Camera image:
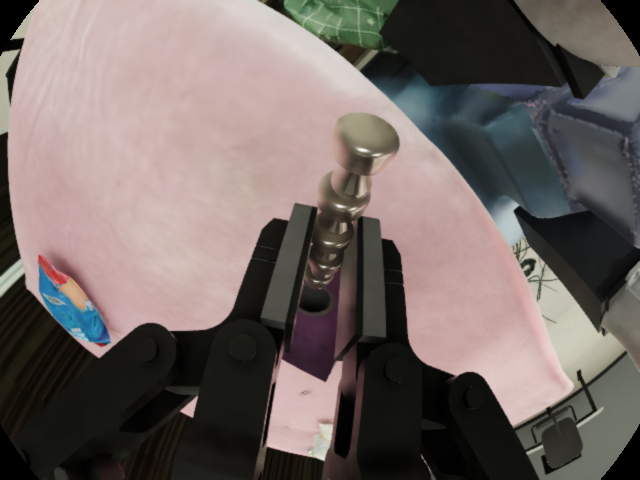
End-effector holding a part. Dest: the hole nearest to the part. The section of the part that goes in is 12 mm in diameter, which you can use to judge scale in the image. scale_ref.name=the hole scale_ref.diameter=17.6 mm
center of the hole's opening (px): (312, 298)
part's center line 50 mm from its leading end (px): (333, 226)
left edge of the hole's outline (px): (293, 294)
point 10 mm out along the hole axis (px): (315, 282)
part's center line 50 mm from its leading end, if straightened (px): (339, 172)
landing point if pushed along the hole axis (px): (312, 297)
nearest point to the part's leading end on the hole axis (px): (315, 282)

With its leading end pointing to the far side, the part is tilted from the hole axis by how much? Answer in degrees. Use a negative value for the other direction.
31

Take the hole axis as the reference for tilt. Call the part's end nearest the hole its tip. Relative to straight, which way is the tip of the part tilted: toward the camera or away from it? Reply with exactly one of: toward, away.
away

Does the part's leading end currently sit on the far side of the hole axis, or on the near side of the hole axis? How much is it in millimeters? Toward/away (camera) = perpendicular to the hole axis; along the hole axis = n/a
far side, 0.2 mm
